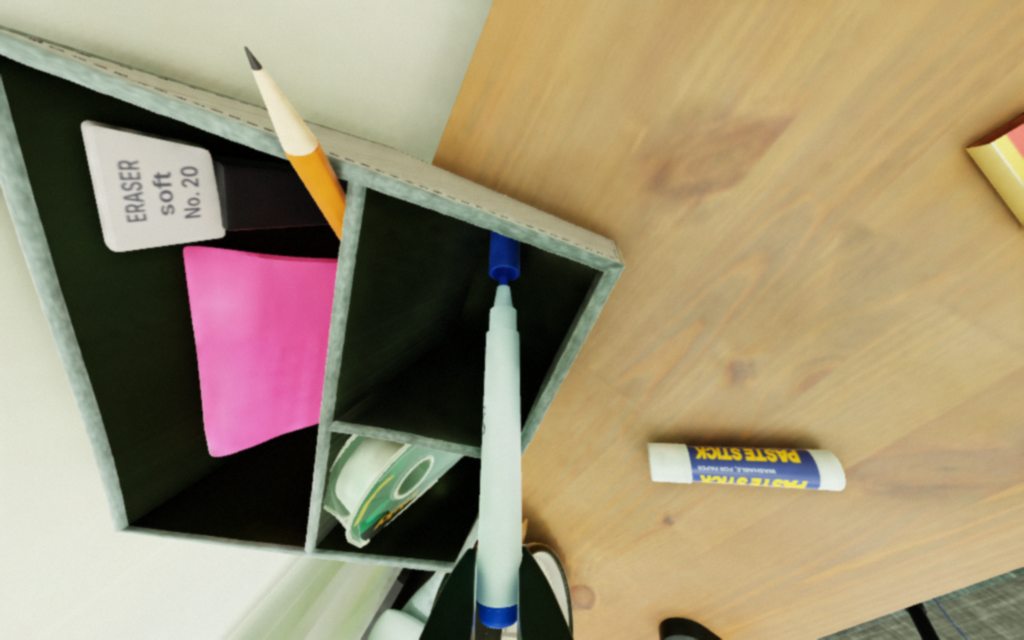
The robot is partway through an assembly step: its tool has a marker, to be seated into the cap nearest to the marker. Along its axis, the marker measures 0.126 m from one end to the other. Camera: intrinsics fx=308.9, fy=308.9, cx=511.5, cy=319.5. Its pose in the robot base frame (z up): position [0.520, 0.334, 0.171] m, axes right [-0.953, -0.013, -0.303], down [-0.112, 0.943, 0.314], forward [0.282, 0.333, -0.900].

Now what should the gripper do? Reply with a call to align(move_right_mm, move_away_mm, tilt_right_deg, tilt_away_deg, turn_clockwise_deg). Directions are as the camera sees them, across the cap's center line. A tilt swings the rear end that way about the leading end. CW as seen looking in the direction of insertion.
align(0.3, 0.3, 0, 1, 0)
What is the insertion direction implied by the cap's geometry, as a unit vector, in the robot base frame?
[0.20, -0.74, -0.64]
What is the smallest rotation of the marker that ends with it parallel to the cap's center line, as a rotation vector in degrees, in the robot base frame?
[-1, 0, -1]
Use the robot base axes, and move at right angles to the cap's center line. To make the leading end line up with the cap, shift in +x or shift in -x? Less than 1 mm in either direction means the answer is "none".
none
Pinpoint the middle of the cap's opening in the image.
[504, 273]
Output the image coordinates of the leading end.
[503, 277]
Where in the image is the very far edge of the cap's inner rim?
[504, 280]
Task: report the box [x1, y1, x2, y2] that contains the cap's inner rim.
[491, 267, 516, 280]
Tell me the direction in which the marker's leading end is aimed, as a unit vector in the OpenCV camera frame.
[0.00, -0.91, 0.40]
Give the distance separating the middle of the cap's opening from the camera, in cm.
15.0 cm
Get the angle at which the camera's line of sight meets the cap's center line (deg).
59°
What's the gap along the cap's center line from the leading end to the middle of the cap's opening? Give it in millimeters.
2 mm
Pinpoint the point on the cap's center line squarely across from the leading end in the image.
[504, 277]
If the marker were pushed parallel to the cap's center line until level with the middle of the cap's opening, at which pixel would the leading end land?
[503, 273]
